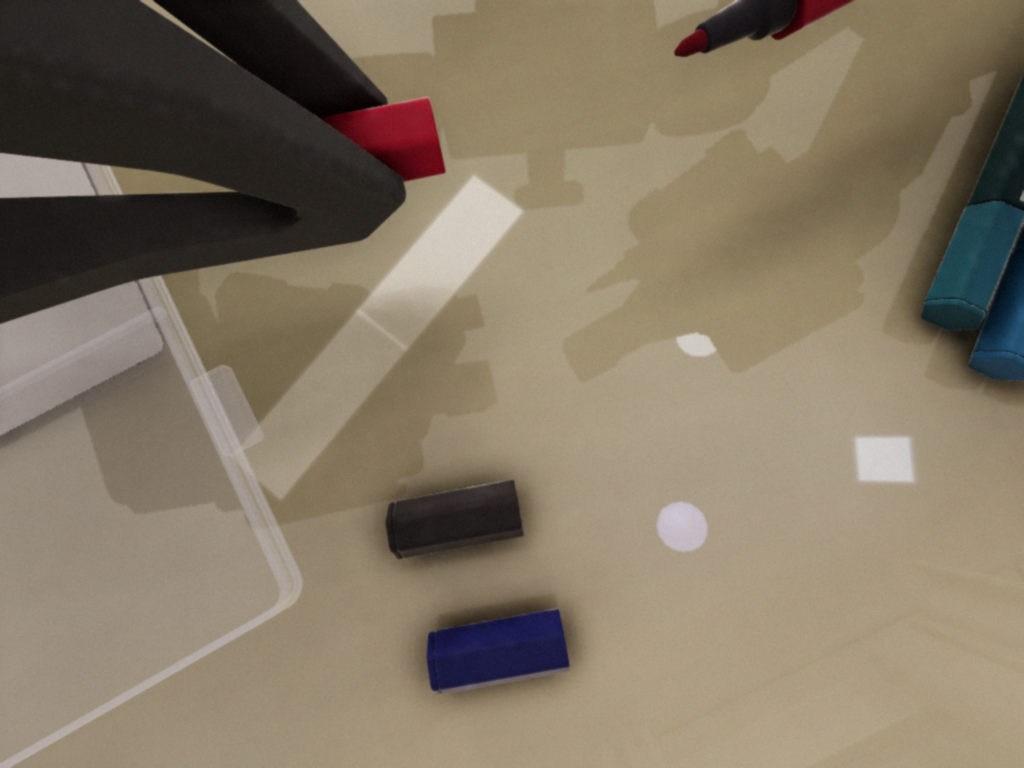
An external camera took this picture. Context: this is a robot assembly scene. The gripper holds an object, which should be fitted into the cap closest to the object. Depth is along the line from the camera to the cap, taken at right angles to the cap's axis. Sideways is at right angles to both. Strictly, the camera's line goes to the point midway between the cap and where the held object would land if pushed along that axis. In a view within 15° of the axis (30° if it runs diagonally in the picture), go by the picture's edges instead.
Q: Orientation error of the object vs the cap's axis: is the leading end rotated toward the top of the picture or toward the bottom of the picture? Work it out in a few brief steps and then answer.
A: Leading end at [674, 53]
10 mm back along its center line: [733, 22]
If it were straight, that would be at [741, 40]
The difference has a component of 19.9 px toward the top of the picture
At about 8.31 px/mm, that's 19.9 / 8.31 = 2.4 mm
Its rear end leans asin(2.4 / 10) = 14° that way, so its leading end points toward the bottom of the picture
Answer: Down

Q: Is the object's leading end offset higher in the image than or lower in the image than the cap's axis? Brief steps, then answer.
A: Leading end at [674, 53], cap at [437, 135]
Gap along the axis ≈ 35.3 mm
Pushed straight in, it lands at [430, 101]
Its miss has a component of 34.4 px toward the top of the picture
Scale that way ≈ 7.8 px/mm
Offset = 34.4 / 7.8 = 4.4 mm
Answer: Higher

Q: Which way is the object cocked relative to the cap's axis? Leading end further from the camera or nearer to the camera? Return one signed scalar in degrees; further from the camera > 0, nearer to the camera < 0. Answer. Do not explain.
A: -9

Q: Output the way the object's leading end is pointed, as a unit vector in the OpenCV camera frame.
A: [-0.87, 0.49, -0.07]

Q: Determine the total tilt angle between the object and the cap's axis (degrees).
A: 17
